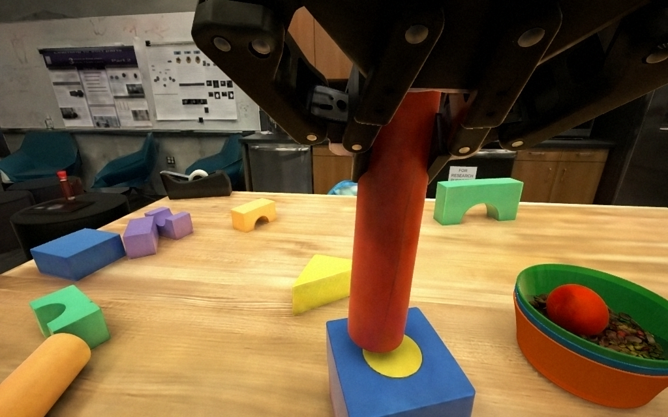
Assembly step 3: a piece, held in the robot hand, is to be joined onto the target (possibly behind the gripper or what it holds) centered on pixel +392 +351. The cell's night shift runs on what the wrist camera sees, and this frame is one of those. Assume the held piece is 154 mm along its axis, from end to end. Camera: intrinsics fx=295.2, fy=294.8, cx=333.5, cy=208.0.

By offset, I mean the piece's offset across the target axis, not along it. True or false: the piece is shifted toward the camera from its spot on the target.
False
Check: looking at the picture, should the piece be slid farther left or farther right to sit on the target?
Farther right
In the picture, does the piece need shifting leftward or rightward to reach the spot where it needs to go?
It needs shifting rightward.
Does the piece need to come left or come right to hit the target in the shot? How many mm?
Right, 11.7 mm
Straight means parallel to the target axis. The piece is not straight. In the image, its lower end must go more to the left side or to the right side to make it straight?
right
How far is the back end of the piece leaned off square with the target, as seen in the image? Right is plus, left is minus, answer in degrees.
3°
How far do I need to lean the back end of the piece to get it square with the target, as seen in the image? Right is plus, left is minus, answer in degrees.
-3°
